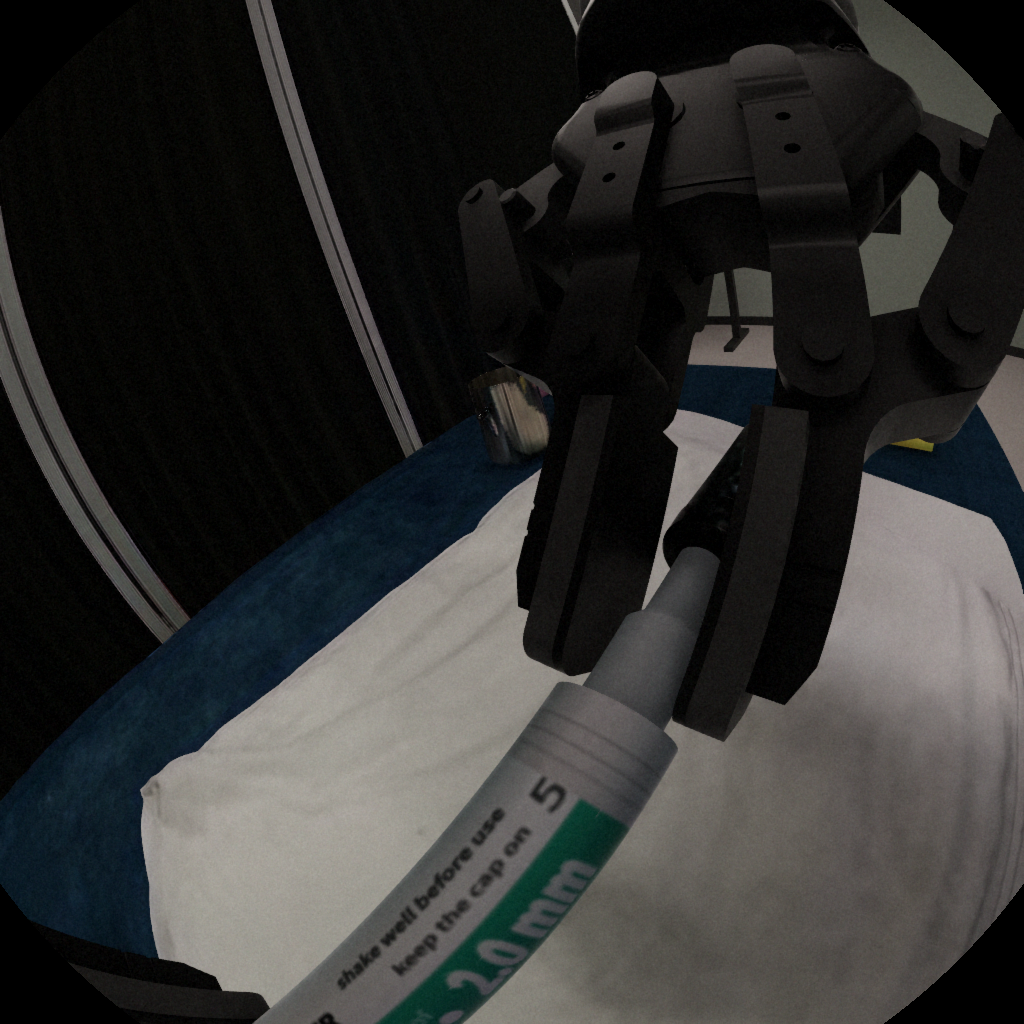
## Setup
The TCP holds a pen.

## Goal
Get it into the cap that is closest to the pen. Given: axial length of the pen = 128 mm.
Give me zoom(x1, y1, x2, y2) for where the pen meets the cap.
zoom(560, 360, 920, 720)
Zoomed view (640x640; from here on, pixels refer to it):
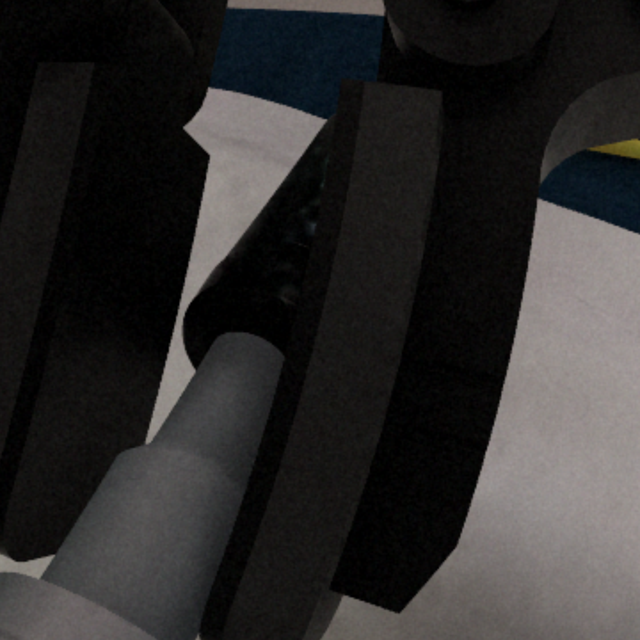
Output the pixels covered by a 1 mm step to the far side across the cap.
7.6
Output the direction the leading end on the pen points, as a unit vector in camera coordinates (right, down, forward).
[0.58, -0.67, 0.46]
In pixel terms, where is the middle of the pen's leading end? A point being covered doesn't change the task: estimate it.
[277, 303]
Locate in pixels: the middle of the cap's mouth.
[259, 357]
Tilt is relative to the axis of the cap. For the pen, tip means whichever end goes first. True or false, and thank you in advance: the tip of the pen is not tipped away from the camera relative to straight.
True
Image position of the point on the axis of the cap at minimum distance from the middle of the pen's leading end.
[255, 364]
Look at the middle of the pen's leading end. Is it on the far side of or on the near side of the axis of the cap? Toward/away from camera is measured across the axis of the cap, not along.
Near side
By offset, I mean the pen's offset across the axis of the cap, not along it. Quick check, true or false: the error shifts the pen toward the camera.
True
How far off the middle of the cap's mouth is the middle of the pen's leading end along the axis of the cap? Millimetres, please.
1.1 mm
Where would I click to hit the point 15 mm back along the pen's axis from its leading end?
[209, 446]
